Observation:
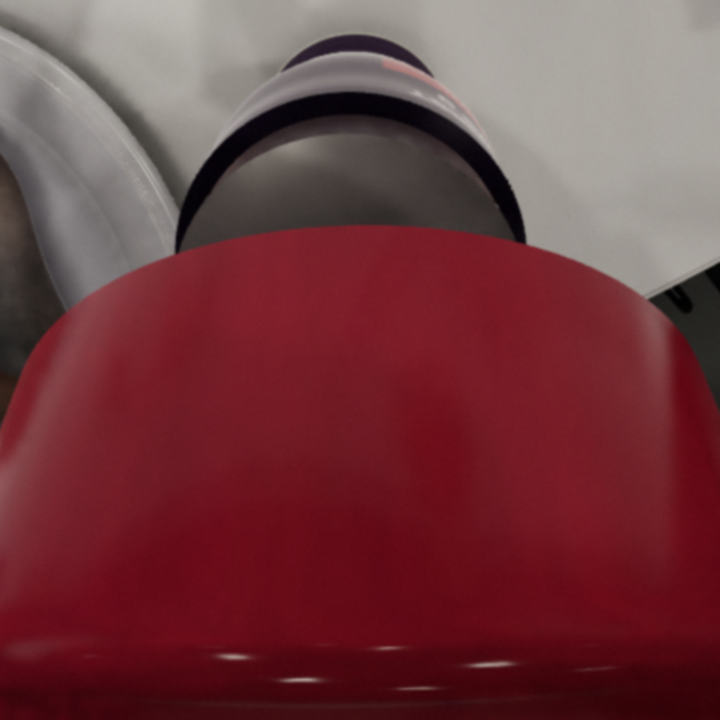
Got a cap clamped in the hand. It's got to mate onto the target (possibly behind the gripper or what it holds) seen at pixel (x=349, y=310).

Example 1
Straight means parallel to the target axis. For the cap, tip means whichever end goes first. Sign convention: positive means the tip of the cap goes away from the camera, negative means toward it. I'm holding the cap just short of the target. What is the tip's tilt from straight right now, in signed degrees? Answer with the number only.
-17
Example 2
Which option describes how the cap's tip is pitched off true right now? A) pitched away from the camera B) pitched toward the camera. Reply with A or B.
B
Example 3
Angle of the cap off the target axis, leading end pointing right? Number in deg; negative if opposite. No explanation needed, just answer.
-1
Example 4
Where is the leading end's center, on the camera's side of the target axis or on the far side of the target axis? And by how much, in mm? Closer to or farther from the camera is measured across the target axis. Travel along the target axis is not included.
Camera's side, 1.8 mm
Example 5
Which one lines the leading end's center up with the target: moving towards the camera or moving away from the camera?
Away
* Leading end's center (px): (362, 499)
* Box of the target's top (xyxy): [174, 135, 522, 449]
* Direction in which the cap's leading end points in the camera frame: [-0.01, -0.58, 0.81]
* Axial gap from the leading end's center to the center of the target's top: 33.9 mm
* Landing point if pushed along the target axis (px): (361, 296)
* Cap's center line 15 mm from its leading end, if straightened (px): (362, 669)
